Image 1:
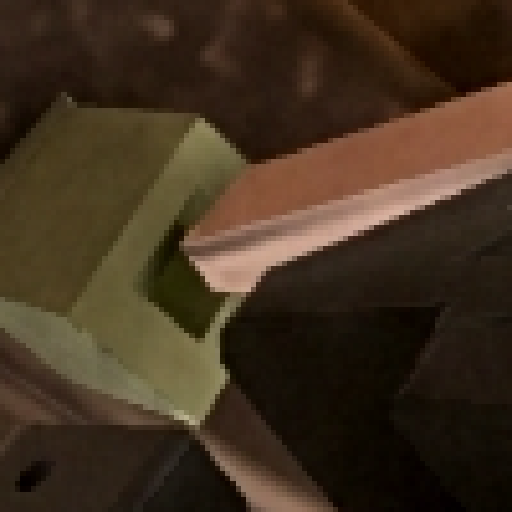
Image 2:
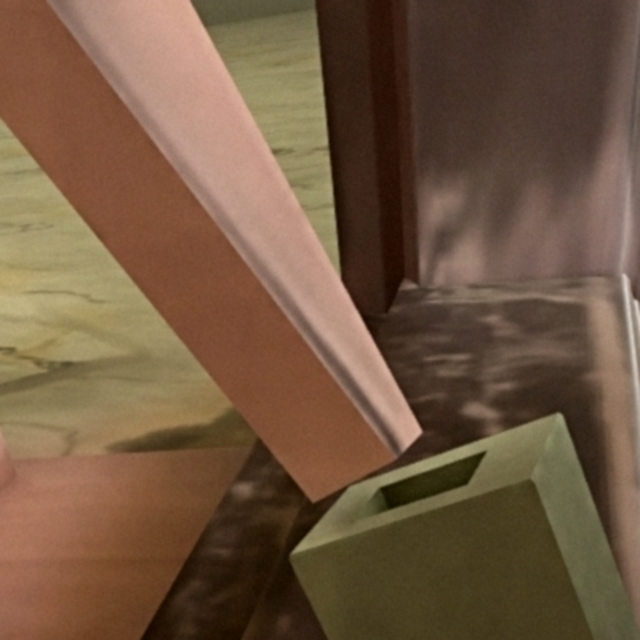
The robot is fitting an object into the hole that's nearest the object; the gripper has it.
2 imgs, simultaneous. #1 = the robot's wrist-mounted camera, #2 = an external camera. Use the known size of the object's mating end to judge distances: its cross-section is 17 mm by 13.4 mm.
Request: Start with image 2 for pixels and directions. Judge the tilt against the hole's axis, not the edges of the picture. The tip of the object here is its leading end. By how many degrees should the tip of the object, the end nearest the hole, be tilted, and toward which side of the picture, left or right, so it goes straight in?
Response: 9.5° to the left
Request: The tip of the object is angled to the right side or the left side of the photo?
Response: It is angled to the right side.
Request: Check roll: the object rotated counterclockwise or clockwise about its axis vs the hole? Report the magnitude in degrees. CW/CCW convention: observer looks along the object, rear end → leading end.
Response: 13.6° clockwise
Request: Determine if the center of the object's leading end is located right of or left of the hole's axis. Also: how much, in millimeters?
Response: 6.0 mm left
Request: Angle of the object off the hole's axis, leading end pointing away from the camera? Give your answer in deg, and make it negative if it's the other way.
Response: -3.4
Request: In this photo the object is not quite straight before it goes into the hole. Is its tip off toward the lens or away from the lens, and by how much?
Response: Toward the lens, 3.4°
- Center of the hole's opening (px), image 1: [198, 264]
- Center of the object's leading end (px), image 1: [229, 228]
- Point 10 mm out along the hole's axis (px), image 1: [235, 272]
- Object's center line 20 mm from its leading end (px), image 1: [321, 218]
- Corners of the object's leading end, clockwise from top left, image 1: [246, 167], [278, 214], [213, 290], [178, 243]
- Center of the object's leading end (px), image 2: [366, 469]
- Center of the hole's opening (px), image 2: [419, 486]
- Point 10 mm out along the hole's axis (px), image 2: [392, 422]
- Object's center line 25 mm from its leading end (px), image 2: [266, 318]
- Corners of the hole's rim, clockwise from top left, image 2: [379, 487], [488, 449], [467, 484], [350, 523]
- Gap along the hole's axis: 5.5 mm
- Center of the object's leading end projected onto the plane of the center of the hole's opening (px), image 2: [381, 502]
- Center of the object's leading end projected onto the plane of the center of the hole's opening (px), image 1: [209, 225]
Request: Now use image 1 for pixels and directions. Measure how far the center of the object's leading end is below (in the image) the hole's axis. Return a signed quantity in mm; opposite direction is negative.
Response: -5.9
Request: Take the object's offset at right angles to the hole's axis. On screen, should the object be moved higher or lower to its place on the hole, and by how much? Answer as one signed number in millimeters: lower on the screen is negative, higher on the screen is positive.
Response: -5.9 mm
